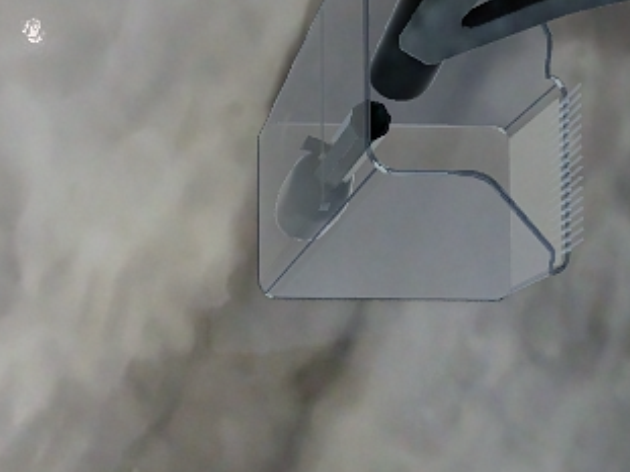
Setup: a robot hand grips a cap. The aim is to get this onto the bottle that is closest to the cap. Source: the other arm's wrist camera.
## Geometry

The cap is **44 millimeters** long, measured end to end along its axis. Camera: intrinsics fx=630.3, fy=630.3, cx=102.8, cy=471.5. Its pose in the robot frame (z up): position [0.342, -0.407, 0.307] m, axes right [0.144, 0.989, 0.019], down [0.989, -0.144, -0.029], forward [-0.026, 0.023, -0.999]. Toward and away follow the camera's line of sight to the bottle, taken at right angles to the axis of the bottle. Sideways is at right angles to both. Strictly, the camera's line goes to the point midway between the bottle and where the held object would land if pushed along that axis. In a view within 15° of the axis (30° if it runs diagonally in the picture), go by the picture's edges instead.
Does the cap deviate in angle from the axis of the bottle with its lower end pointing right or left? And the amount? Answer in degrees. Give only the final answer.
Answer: 10 deg right
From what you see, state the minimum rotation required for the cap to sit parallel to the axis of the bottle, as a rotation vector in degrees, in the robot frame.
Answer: [-4, 10, 0]
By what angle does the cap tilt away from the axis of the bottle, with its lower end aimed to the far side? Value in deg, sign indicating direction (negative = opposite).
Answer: -4
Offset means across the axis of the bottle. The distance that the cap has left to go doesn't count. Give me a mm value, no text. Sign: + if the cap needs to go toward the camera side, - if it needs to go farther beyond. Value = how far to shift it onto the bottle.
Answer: -5.9
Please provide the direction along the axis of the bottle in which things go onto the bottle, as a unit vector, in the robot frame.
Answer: [0.00, 0.00, -1.00]
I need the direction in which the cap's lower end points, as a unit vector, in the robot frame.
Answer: [0.17, 0.07, -0.98]
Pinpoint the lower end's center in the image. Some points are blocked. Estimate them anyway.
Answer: [400, 73]
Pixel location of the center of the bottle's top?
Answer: [370, 120]
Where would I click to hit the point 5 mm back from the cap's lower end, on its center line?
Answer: [406, 60]
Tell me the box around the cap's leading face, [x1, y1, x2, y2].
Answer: [368, 46, 433, 101]
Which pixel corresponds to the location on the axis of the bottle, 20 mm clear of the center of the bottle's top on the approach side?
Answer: [396, 85]
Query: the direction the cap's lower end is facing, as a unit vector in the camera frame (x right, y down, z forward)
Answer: [0.08, 0.18, 0.98]
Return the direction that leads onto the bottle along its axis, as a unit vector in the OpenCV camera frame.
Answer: [-0.02, 0.03, 1.00]
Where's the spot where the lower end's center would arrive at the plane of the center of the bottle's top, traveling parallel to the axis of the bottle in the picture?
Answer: [358, 130]
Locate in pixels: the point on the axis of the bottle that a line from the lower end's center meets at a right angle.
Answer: [414, 61]
